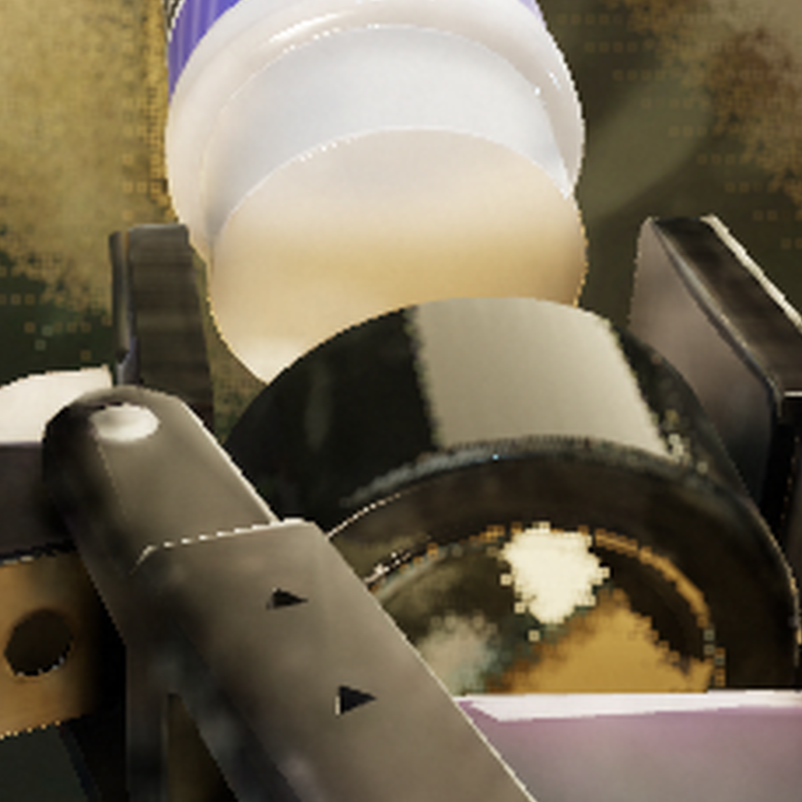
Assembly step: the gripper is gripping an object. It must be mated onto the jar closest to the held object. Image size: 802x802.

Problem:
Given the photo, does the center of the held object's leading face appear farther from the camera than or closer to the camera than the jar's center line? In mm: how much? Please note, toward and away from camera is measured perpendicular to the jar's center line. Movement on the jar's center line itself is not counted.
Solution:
closer, 2.2 mm

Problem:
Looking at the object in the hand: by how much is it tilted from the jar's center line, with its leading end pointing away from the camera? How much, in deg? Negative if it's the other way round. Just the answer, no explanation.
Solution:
11

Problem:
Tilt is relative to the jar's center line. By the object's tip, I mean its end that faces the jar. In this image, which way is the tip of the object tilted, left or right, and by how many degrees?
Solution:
Left, 3 degrees

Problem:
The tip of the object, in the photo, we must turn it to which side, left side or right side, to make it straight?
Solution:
right
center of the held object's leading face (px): (461, 518)
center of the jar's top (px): (397, 283)
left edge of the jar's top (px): (211, 321)
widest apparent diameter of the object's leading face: 522 px
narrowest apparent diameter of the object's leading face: 407 px
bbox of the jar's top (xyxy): [208, 130, 586, 416]
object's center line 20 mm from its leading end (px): (510, 681)
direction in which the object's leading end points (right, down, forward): [-0.04, -0.50, 0.86]
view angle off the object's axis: 39 degrees
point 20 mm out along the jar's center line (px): (426, 427)

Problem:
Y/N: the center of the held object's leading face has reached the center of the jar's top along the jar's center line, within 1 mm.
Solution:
no
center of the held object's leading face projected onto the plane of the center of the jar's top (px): (408, 265)
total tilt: 12 degrees
